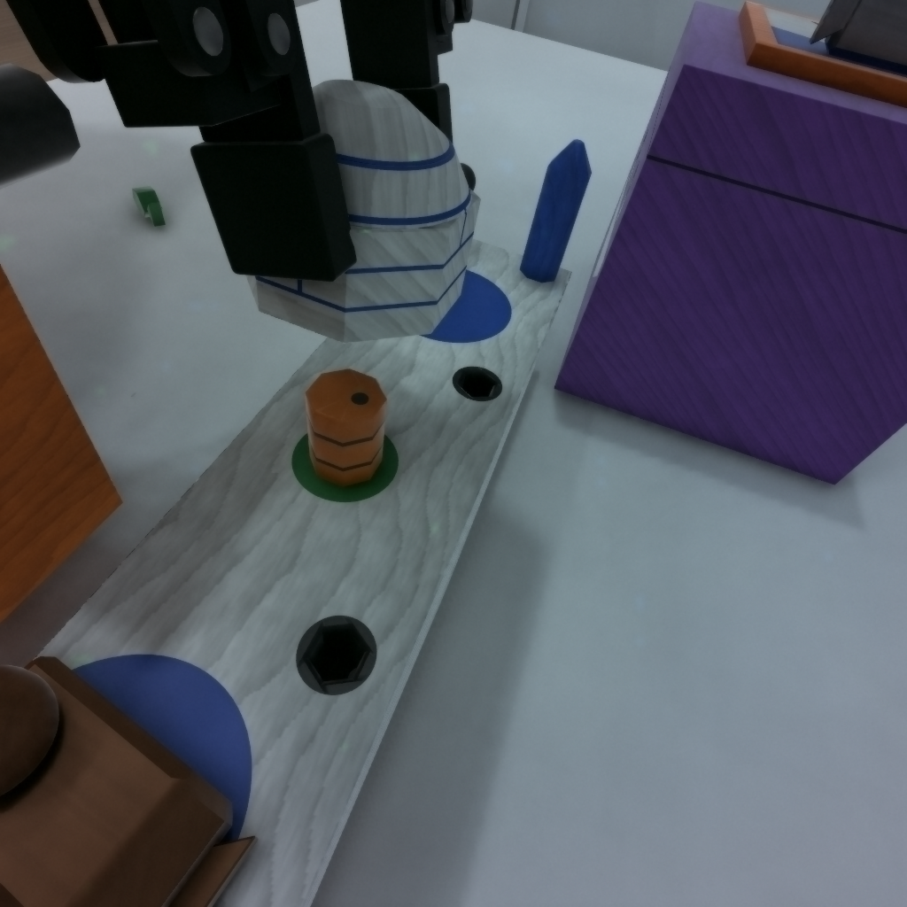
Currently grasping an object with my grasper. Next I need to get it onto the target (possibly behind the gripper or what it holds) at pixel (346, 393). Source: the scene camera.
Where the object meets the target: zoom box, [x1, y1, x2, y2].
[180, 0, 700, 520]
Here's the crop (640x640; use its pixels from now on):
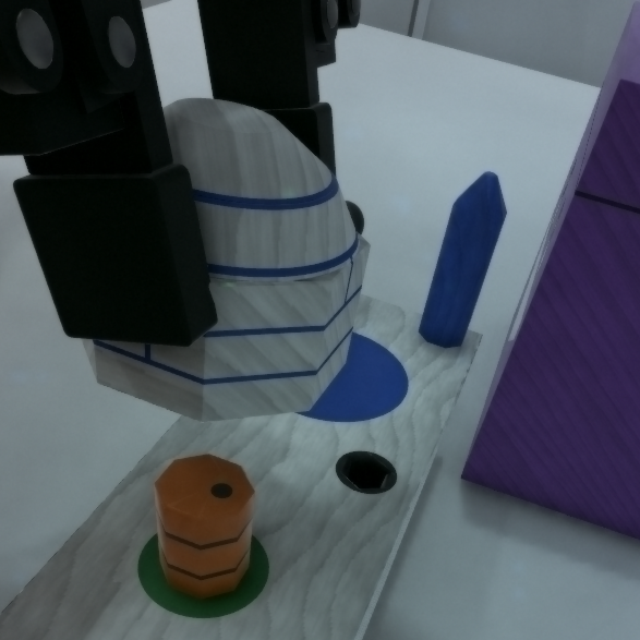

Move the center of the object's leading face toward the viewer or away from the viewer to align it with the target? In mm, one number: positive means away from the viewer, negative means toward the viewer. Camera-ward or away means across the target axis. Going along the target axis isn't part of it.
-12.6

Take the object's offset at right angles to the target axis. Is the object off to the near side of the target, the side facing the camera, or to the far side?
far

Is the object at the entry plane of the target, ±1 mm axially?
no

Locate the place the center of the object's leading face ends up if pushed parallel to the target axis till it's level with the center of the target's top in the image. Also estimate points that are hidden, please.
(213, 433)

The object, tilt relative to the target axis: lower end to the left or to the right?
left

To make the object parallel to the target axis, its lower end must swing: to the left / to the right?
right

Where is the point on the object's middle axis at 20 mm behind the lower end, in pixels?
(222, 209)

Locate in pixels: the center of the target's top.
(205, 483)

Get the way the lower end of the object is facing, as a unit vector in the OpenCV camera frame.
[-0.18, 0.68, 0.71]

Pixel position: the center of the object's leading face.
(214, 346)

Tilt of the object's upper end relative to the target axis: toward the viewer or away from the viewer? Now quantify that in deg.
3° away
